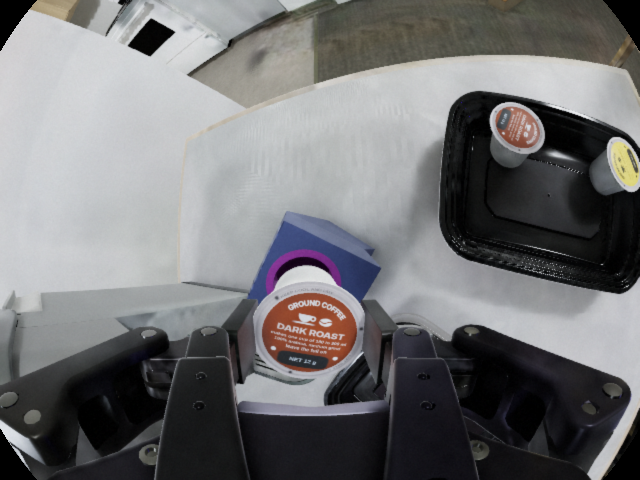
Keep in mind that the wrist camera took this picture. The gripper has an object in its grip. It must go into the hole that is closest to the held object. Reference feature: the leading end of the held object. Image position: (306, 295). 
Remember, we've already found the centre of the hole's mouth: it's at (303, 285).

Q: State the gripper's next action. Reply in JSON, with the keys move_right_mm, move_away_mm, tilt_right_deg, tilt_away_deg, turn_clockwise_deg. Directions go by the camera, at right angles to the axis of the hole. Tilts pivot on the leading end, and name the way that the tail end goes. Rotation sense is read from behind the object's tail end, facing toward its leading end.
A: {"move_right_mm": -1.0, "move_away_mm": 6.1, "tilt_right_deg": 0, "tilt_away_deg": 3, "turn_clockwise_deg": 0}

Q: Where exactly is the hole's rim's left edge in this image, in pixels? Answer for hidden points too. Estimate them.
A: (273, 288)

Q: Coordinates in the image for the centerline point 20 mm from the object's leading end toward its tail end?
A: (307, 310)

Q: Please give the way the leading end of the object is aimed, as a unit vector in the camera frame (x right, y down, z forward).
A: [-0.09, -0.19, 0.98]

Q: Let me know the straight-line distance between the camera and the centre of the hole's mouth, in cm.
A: 17.8 cm

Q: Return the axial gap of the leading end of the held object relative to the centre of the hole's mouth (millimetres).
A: 27.1

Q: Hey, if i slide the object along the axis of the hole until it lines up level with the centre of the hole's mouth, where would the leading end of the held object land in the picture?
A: (304, 277)

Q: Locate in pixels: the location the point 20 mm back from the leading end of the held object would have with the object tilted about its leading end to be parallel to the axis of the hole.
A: (307, 311)

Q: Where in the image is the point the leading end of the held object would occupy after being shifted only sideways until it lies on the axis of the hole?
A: (305, 304)
